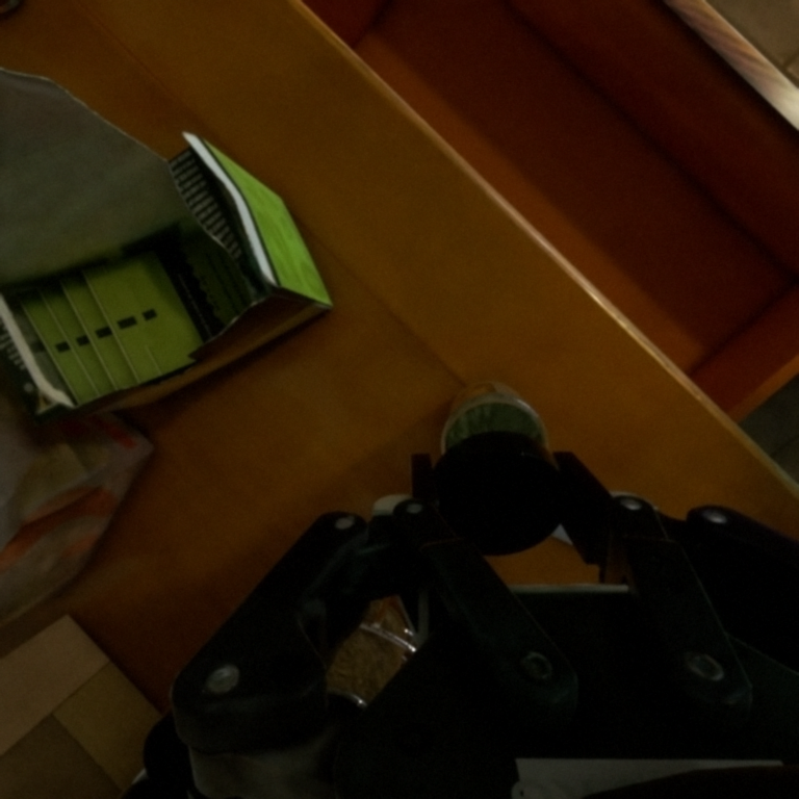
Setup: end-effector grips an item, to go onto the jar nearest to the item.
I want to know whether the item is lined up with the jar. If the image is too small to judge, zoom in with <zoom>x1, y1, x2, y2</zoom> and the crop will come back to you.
<zoom>370, 370, 620, 620</zoom>
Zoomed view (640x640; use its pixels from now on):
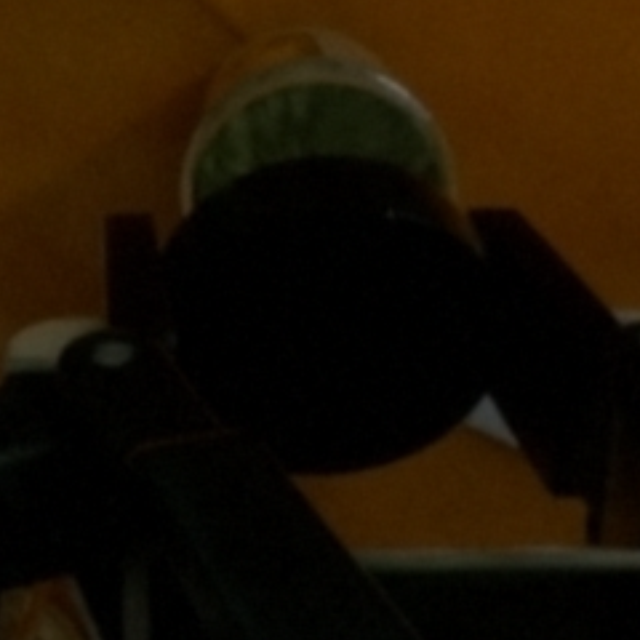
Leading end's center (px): (315, 292)
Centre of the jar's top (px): (318, 199)
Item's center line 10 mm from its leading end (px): (328, 342)
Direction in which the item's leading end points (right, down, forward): [0.01, -0.48, 0.88]
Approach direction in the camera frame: [0.15, -0.11, 0.98]
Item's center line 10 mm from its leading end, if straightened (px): (319, 315)
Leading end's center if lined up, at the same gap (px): (326, 234)
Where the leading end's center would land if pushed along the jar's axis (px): (309, 251)

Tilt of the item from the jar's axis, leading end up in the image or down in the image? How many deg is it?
22.2° up

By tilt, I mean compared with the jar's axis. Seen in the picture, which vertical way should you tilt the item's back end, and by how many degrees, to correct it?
Up, 22.2°

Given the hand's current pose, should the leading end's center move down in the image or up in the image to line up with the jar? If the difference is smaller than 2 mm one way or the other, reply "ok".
Up

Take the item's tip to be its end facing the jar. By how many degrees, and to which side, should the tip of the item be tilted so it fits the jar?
7.7° to the right

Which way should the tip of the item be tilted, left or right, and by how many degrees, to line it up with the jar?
Right, 7.7 degrees
